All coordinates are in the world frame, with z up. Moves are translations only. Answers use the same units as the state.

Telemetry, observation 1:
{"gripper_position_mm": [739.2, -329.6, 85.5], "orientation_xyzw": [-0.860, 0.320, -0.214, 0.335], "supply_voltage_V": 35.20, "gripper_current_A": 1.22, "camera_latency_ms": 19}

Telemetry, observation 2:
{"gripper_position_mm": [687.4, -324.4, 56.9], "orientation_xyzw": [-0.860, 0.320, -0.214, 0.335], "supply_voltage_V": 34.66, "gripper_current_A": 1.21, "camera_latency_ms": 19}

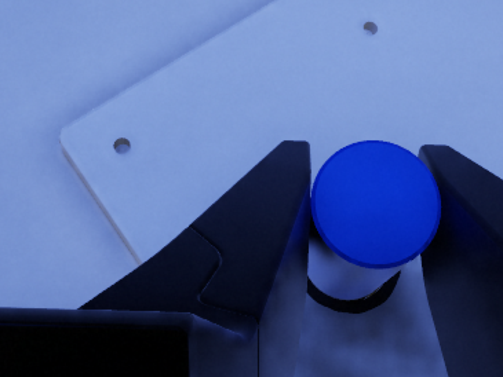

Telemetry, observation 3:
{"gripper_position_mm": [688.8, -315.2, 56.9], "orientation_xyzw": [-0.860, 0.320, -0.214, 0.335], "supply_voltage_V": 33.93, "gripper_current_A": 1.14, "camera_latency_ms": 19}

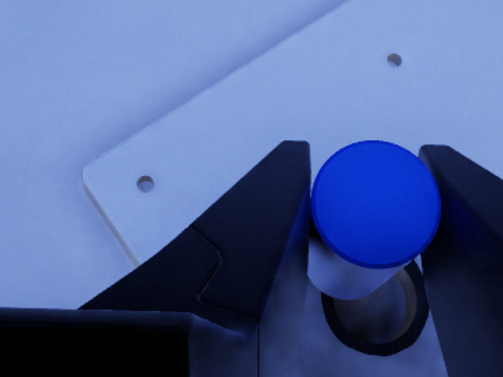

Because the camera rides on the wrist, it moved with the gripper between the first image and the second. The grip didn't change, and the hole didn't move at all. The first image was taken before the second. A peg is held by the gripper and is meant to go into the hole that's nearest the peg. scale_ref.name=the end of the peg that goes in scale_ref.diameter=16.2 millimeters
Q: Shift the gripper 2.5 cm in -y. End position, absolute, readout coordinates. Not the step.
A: [688.8, -340.2, 56.9]
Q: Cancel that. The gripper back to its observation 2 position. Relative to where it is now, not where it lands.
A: [-1.4, -9.2, 0.0]
